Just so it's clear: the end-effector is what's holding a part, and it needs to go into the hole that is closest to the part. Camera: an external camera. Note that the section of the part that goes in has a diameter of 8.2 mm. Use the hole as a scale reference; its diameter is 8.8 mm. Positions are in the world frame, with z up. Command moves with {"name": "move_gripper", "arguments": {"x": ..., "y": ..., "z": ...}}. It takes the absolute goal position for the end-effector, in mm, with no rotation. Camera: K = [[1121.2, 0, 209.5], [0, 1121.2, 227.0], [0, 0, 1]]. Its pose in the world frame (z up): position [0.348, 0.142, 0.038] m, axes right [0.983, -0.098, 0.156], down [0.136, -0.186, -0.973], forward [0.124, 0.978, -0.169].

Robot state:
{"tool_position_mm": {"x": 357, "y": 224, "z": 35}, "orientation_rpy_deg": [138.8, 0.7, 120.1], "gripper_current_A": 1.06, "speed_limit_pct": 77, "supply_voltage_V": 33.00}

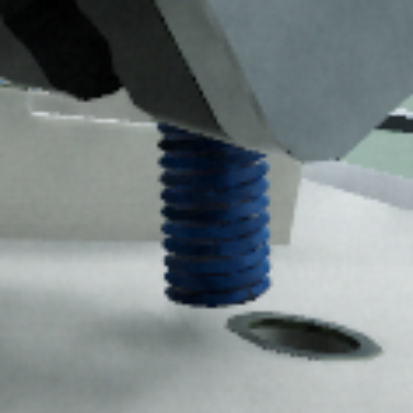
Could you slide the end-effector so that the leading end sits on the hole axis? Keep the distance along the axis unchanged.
{"name": "move_gripper", "arguments": {"x": 364, "y": 225, "z": 35}}
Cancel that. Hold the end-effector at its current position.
{"name": "move_gripper", "arguments": {"x": 357, "y": 224, "z": 35}}
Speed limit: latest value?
77%
